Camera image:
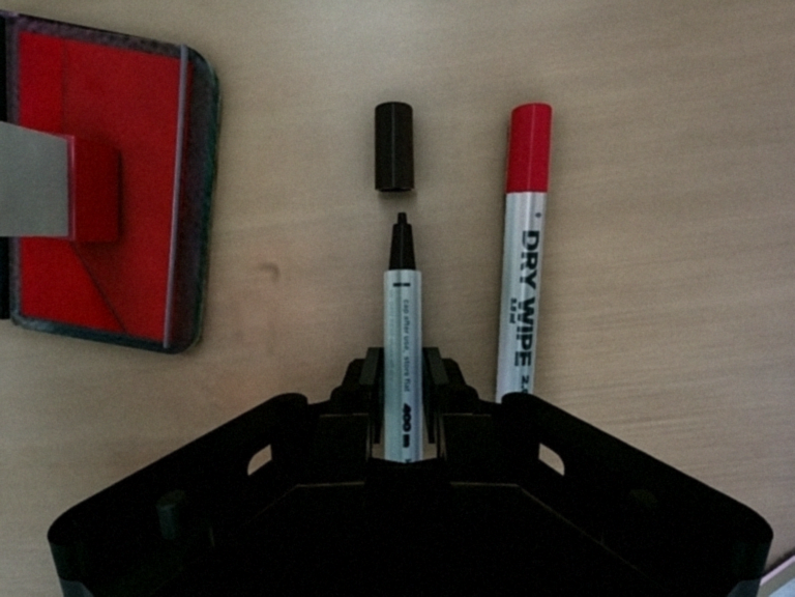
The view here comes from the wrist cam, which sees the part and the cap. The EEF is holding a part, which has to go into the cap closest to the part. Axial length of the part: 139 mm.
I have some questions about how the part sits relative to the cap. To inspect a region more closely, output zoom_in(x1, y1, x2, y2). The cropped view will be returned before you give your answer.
zoom_in(330, 180, 450, 300)
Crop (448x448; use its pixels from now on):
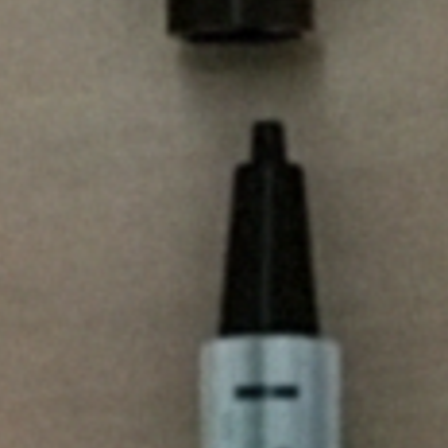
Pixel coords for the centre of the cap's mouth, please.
(241, 36)
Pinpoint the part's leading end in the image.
(268, 123)
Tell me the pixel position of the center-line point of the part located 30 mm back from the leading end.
(269, 390)
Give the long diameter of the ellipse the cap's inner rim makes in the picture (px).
129 px
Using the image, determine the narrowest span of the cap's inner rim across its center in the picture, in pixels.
14 px
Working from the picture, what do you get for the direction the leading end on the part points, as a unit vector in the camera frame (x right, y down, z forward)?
[-0.01, -1.00, 0.05]
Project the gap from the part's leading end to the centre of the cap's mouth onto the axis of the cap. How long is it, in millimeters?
9 mm
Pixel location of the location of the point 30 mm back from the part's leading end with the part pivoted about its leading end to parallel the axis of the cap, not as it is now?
(271, 389)
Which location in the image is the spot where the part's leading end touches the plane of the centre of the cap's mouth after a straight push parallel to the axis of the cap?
(267, 37)
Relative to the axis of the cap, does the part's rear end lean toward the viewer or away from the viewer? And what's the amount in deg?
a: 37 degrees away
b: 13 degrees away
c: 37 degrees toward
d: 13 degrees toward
d
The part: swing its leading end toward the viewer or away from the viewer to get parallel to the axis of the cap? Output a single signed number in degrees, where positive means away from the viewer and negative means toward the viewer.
-13
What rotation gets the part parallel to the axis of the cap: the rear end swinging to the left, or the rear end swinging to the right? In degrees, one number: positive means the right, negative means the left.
0
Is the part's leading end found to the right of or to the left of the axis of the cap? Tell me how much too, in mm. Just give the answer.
Right, 3 mm
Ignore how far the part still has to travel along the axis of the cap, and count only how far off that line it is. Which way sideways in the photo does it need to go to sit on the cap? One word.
left
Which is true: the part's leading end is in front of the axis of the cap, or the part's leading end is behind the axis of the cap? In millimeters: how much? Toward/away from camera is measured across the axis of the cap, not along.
Unclear from this view: somewhere between 2 mm in front and 14 mm behind. I'd look again from closer, or from another side.
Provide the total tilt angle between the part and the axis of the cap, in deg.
13 degrees
